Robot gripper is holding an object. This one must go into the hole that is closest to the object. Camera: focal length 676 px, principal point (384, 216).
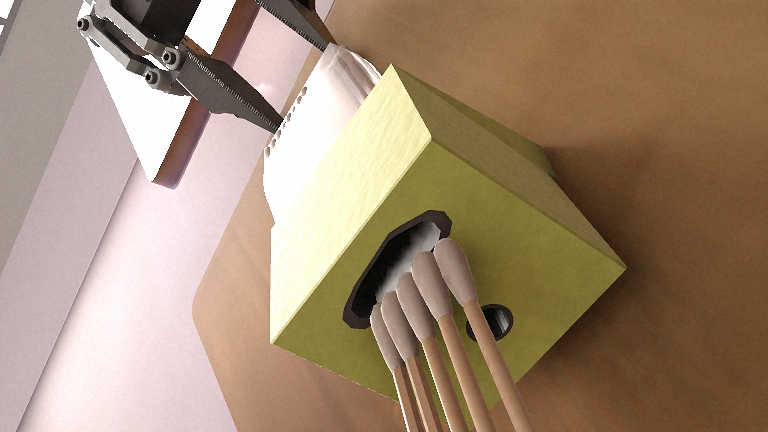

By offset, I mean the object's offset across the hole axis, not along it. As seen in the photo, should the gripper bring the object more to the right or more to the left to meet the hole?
It should bring it more to the left.
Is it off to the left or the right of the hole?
right
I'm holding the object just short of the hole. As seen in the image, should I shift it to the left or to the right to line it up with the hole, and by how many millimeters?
To the left, 2.4 mm
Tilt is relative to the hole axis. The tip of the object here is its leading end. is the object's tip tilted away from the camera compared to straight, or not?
no
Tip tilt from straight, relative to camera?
12° toward the camera.
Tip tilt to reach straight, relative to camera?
12° away from the camera.
